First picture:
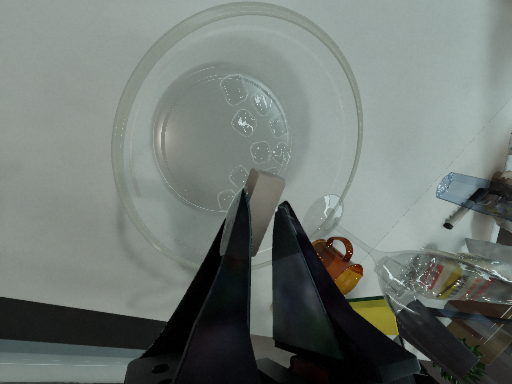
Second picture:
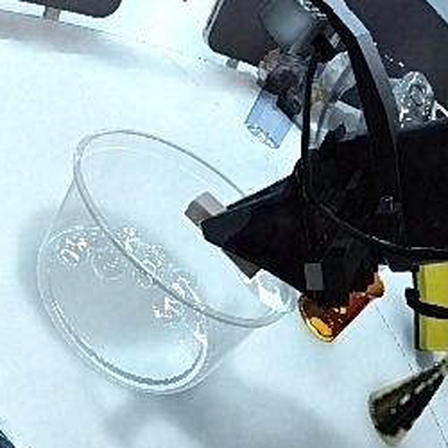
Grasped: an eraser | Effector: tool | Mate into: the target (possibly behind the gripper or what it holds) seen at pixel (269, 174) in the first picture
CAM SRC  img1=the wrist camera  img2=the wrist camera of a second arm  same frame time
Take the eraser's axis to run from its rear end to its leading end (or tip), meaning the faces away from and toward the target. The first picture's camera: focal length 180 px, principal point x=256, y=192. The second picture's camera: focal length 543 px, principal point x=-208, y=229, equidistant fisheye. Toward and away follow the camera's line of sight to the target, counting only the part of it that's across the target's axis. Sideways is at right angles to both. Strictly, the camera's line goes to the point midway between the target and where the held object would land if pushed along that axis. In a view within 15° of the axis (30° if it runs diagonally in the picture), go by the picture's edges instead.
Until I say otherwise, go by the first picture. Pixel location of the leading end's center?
x=251, y=210
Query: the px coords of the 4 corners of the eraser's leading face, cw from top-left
x=251, y=166, x=279, y=175, x=250, y=247, x=223, y=244
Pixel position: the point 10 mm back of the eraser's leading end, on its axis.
x=256, y=219
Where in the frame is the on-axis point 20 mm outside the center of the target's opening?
x=287, y=186
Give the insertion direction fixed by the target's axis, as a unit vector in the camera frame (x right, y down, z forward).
[-0.40, -0.39, 0.83]
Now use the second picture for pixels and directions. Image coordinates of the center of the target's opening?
x=193, y=211
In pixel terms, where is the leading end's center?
x=223, y=240
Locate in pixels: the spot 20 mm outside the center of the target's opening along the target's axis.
x=211, y=184
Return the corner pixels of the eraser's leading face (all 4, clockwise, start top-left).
x=183, y=213, x=197, y=203, x=262, y=267, x=250, y=280
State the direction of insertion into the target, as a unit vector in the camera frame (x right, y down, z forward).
[-0.09, 0.71, 0.70]
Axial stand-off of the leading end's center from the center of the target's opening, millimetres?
3.0 mm
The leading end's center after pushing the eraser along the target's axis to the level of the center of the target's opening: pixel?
x=221, y=244
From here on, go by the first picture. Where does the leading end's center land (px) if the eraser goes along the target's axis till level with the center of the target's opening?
x=249, y=208
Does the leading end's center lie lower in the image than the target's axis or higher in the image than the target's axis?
lower
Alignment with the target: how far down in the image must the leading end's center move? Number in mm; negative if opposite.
-23.9
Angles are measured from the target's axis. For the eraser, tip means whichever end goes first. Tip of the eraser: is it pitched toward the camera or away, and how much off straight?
Away, 4°
